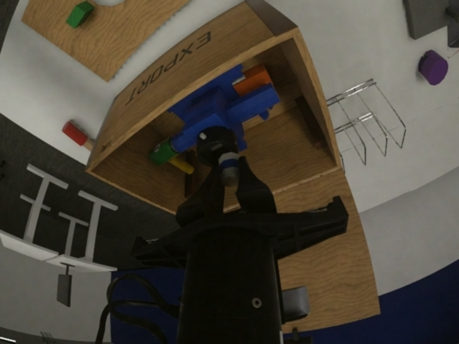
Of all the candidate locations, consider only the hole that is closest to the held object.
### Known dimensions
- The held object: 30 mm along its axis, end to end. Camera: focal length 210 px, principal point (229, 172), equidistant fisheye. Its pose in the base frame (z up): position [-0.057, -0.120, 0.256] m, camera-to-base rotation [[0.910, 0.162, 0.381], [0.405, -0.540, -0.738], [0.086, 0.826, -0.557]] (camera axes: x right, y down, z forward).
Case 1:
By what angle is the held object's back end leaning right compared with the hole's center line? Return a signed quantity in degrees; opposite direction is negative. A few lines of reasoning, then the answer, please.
Leading end at (229, 157)
30 mm back along its center line: (232, 182)
If it were straight, that would be at (232, 182)
The difference has a component of 0.2 px right
At about 1.04 px/mm, that's 0.2 / 1.04 = 0.2 mm
Its back end leans asin(0.2 / 30) = 0° that way
=> 0

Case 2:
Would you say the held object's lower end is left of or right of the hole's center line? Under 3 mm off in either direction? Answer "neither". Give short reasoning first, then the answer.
Leading end at (229, 157), hole at (217, 155)
Gap along the axis ≈ 5.7 mm
Pushed straight in, it lands at (229, 153)
Its miss has a component of 11.8 px right
Scale that way ≈ 0.94 px/mm
Offset = 11.8 / 0.94 = 12.6 mm
=> right

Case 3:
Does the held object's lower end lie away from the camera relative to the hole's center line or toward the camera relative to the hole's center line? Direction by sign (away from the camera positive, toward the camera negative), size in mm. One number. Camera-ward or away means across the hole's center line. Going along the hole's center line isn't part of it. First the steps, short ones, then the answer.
Leading end at (229, 157), hole at (217, 155)
Gap along the axis ≈ 5.7 mm
Pushed straight in, it lands at (229, 153)
Its miss has a component of 1.0 px toward the camera
Scale that way ≈ 0.59 px/mm
Offset = 1.0 / 0.59 = 1.7 mm
=> -1.7

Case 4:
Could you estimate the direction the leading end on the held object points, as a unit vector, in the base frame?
[-0.01, 0.00, -1.00]

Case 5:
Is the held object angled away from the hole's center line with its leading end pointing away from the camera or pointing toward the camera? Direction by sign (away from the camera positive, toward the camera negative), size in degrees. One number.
0
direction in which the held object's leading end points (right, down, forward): [-0.09, -0.82, 0.56]
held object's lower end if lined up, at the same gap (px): (217, 159)
